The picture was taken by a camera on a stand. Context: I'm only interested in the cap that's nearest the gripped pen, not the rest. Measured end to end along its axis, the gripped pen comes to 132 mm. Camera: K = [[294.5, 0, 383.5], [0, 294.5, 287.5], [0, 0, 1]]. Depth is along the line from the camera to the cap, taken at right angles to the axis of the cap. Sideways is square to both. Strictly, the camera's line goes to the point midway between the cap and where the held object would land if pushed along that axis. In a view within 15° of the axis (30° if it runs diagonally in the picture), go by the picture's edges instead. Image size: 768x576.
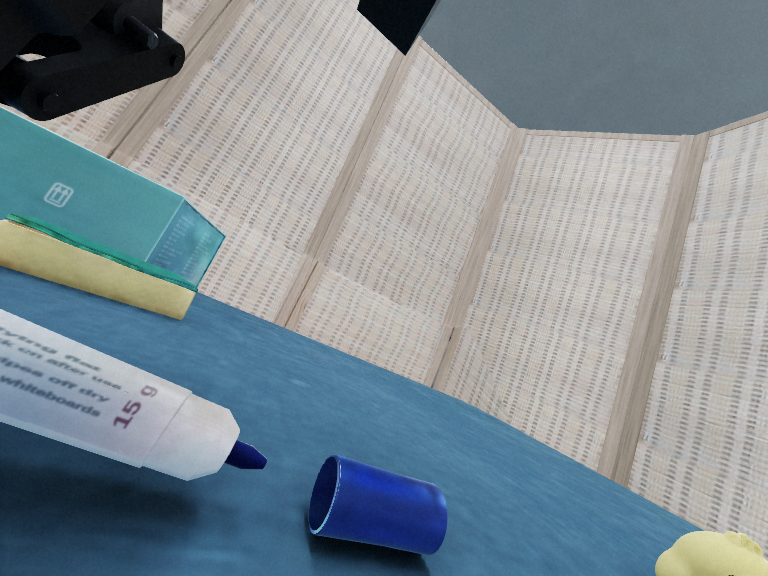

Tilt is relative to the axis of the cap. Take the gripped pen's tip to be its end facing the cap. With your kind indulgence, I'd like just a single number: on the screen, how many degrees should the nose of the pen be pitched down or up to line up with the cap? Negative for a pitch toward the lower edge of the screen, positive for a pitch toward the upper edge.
+5.2°
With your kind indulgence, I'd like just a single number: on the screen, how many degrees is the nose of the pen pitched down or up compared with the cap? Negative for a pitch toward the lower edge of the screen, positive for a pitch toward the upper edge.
-5.2°
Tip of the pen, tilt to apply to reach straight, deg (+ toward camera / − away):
3.0°
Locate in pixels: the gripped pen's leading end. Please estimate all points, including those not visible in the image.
(264,464)
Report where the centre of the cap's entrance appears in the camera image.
(323,491)
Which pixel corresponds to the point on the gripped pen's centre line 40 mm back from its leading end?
(51,382)
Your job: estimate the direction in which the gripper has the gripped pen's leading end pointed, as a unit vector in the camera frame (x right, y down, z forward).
[0.80, 0.53, 0.29]
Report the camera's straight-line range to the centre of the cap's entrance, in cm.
8.2 cm
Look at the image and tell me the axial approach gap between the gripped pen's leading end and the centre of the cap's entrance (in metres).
0.0147 m
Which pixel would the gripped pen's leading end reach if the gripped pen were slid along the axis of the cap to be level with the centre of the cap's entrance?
(327,480)
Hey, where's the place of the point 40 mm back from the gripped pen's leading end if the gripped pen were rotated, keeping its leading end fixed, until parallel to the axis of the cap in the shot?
(35,404)
